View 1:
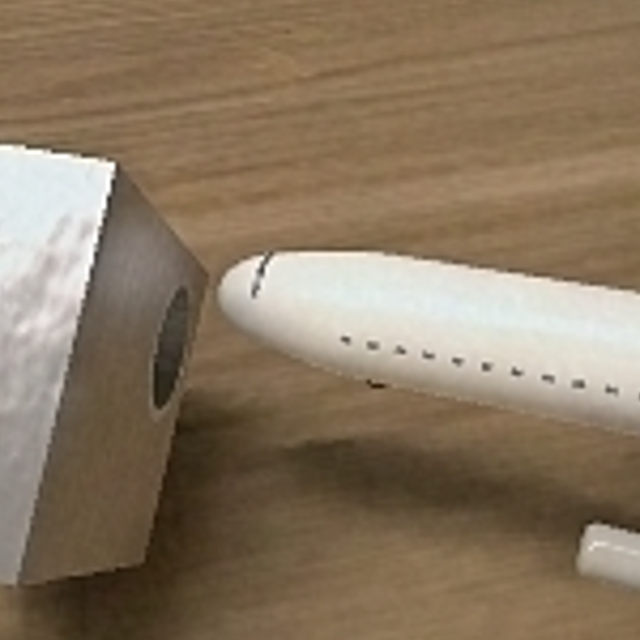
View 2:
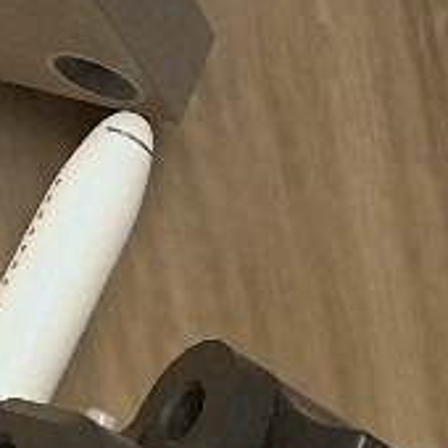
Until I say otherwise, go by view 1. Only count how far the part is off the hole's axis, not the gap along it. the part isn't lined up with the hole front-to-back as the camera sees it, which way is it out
back, away from the camera

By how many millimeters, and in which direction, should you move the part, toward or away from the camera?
3.8 mm toward the camera

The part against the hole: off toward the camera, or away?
away

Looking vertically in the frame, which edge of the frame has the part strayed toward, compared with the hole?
The top edge

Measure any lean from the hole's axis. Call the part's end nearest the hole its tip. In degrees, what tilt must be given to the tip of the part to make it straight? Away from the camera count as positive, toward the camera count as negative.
-6°
